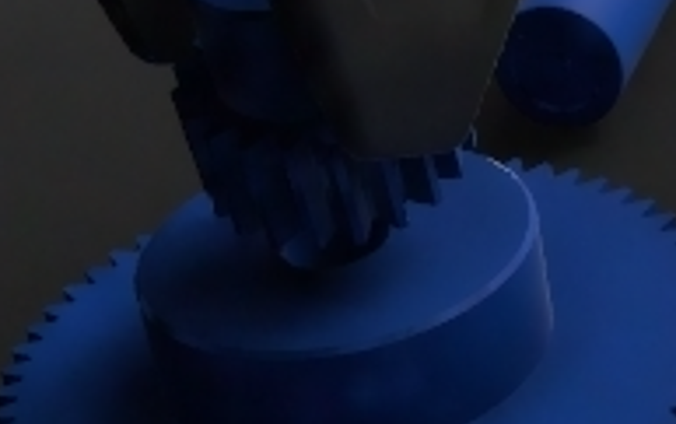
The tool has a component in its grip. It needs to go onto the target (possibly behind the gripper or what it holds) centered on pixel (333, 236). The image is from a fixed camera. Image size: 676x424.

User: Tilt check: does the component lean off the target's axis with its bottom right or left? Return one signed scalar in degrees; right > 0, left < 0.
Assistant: 4
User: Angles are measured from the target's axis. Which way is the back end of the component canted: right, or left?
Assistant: It's canted left.
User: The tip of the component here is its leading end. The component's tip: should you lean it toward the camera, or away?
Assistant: toward
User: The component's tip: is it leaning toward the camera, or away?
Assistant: away
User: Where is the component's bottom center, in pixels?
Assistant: [339, 152]
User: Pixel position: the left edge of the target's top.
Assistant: [132, 278]
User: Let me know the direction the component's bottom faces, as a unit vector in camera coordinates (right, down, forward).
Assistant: [0.22, 0.74, 0.64]
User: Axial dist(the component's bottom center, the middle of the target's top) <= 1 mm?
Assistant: No
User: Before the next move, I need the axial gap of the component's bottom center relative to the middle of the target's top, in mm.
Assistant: 7.4 mm
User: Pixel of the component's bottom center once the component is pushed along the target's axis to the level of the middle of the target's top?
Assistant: [355, 231]
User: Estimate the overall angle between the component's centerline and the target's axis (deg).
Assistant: 13 deg
